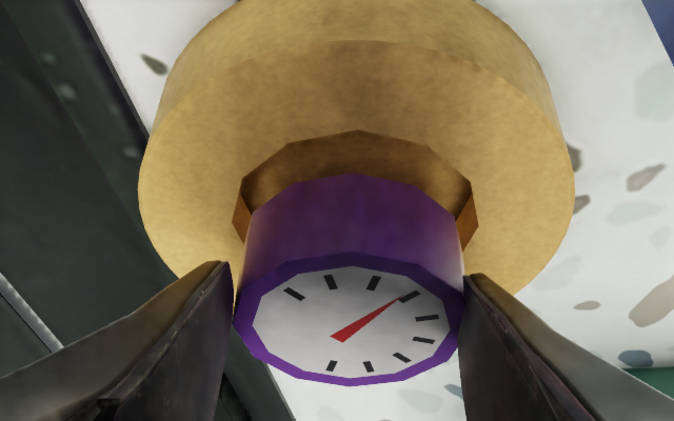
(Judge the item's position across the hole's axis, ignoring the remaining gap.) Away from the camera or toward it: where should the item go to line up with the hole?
Toward it

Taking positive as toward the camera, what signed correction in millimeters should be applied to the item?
+5.1 mm
